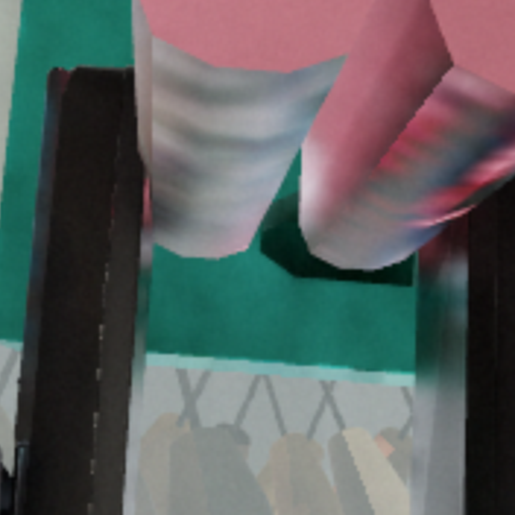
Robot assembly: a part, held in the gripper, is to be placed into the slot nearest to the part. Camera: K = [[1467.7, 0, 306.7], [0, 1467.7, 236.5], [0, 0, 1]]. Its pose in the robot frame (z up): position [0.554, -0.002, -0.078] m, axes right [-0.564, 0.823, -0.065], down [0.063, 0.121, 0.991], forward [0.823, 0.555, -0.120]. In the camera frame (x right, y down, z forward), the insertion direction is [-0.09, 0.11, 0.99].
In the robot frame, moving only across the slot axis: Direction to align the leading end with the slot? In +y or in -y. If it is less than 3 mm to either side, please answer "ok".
+y
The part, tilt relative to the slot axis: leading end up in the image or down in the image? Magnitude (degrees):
Down, 1 deg
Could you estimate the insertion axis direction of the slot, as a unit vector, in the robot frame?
[0.87, 0.49, 0.00]
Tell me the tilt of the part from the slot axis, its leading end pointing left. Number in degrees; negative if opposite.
0
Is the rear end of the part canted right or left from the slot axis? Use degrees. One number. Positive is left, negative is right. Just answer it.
0
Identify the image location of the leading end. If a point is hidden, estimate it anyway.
[262, 231]
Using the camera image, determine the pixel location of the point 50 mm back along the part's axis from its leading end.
[305, 146]
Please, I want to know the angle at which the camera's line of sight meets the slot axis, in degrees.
10 deg
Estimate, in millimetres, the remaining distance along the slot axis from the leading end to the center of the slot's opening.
Unclear from nearly end-on: roughly 0 to 13 mm. A side view would help.
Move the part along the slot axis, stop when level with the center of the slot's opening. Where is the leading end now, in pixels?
[261, 231]
